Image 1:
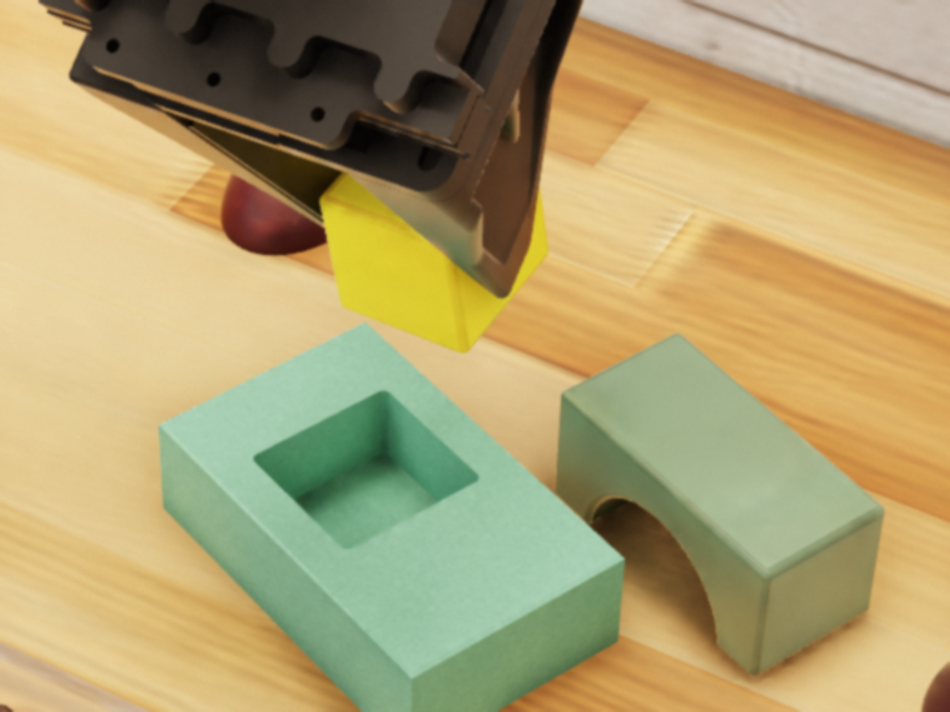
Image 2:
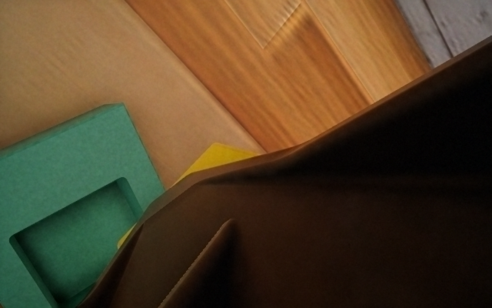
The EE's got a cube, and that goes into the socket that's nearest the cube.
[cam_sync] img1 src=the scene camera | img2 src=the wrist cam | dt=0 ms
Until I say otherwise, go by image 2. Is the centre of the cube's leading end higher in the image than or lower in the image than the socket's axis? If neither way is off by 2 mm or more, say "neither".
Higher

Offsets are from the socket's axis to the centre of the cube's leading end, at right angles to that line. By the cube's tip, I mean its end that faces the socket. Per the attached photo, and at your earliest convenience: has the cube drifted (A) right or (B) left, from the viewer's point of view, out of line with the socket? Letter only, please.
A

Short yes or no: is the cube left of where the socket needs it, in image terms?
No

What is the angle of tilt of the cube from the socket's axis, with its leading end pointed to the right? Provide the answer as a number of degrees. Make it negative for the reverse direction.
8

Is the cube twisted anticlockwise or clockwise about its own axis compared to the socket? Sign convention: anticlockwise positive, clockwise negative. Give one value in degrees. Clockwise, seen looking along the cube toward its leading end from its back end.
19

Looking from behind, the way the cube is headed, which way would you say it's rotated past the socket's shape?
Counterclockwise.

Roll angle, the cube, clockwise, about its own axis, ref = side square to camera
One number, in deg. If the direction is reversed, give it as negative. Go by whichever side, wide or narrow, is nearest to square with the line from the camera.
1
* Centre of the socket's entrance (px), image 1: (365, 467)
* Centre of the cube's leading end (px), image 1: (445, 281)
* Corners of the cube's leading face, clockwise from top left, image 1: (425, 208), (552, 254), (466, 359), (338, 309)
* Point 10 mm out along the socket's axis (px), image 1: (366, 430)
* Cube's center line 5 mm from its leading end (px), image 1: (442, 263)
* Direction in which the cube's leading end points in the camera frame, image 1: [0.11, 0.68, 0.72]
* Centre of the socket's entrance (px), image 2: (96, 251)
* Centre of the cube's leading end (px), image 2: (210, 231)
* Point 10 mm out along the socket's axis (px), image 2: (105, 263)
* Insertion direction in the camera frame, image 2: [-0.54, -0.08, 0.84]
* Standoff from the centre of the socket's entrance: 34 mm
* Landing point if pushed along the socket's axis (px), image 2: (157, 202)
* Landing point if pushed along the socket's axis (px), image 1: (442, 413)
